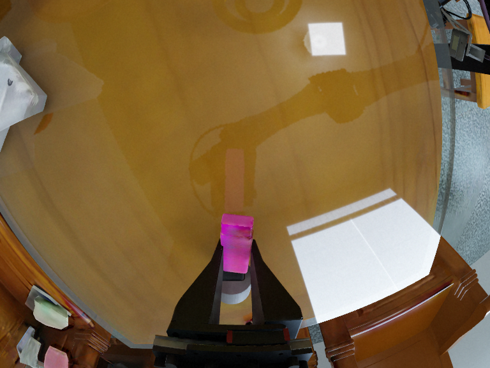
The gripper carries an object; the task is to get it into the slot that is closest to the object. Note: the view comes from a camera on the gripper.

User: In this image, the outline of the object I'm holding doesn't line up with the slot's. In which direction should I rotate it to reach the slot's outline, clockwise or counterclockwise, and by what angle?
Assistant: Counterclockwise, 8°.
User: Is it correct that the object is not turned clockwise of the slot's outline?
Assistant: No
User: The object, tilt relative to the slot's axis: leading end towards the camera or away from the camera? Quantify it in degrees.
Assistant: away, 2°
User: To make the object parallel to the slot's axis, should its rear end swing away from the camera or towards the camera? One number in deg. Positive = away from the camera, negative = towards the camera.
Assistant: 2
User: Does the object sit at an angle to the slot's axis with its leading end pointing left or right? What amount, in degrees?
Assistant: 0°
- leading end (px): (235, 268)
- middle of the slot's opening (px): (231, 274)
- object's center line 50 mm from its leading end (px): (236, 241)
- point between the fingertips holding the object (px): (237, 252)
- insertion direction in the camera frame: [-0.05, 0.73, 0.68]
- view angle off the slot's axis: 24°
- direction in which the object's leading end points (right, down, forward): [-0.06, 0.70, 0.71]
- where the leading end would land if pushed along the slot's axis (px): (235, 273)
